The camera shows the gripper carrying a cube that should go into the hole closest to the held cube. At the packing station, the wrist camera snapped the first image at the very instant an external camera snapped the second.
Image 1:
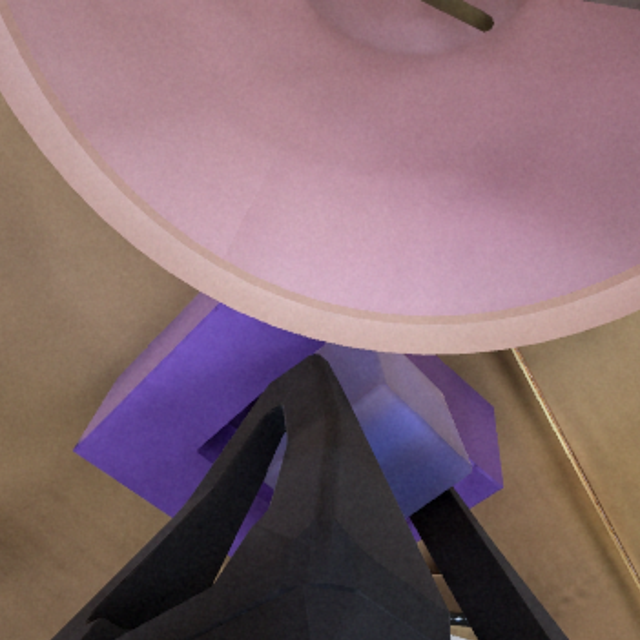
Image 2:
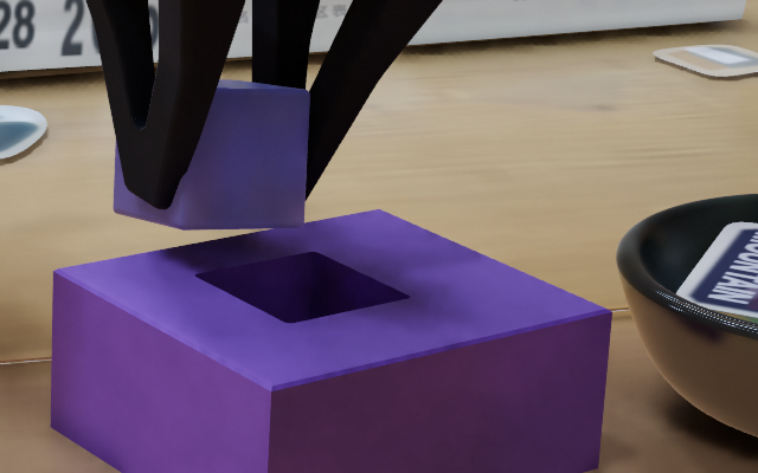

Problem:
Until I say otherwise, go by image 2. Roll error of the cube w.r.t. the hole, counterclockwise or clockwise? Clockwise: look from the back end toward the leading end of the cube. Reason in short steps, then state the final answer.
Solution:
Across its leading end, its midline runs from [144, 222] to [268, 220]
Matched to the hole, that would run from [148, 223] to [264, 219]
So it's rolled about 6° clockwise
Answer: clockwise
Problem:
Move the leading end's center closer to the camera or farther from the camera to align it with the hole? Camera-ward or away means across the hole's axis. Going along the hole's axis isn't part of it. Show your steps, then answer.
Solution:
Image 2: leading end at [207, 221], hole at [302, 286]
Image 1: leading end at [351, 394], hole at [281, 452]
Let g be the gap along the axis, d the offset away from image 2's camera, and s the offset to the right in image 2
s ≈ -19.0 mm
In image 2 it looks 12.0 mm out along the axis: 0.94 g + 0.33 d + 0.01 s = 12.0
In image 1 it looks 11.7 mm across the axis (right is positive): 0.91 d + 0.4 s = 11.7
Solving: g = 5.5 mm, d = 21.2 mm
Answer: closer
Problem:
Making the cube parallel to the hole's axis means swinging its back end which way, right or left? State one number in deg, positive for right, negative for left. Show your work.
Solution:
Leading end at [207, 221]
20 mm back along its center line: [211, 121]
If it were straight, that would be at [211, 124]
The difference has a component of 0.2 px right
At about 5.07 px/mm, that's 0.2 / 5.07 = 0.0 mm
Its back end leans asin(0.0 / 20) = 0° that way
Answer: 0
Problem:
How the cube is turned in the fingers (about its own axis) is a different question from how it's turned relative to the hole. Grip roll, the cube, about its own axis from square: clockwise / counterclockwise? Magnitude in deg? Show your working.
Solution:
Across its leading end, its midline runs from [144, 222] to [268, 220]
Square in the fingers, that would run from [145, 222] to [267, 219]
So it's rolled about 2° clockwise
Answer: 2 degrees clockwise
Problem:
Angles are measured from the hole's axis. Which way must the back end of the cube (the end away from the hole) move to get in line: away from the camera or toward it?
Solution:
Toward it
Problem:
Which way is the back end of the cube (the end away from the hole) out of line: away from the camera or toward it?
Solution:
Away from the camera
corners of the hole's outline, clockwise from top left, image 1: [195, 451], [276, 379], [370, 454], [285, 516]
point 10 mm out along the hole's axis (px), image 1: [274, 480]
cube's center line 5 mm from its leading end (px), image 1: [354, 407]
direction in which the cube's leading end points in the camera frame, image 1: [-0.11, -0.52, 0.85]
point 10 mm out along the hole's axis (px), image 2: [304, 236]
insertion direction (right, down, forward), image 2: [-0.06, 0.95, 0.31]
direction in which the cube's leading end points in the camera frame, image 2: [-0.05, 0.99, 0.11]
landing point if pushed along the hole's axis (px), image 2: [206, 246]
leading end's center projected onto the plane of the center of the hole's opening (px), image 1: [353, 380]
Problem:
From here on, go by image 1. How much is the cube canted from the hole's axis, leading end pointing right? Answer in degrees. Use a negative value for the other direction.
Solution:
-11
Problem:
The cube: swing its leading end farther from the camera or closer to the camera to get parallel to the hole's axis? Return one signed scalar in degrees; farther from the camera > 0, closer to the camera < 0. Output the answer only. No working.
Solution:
-4
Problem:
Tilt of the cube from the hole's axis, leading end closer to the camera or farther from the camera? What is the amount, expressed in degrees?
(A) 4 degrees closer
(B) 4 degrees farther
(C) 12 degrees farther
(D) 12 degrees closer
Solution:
B
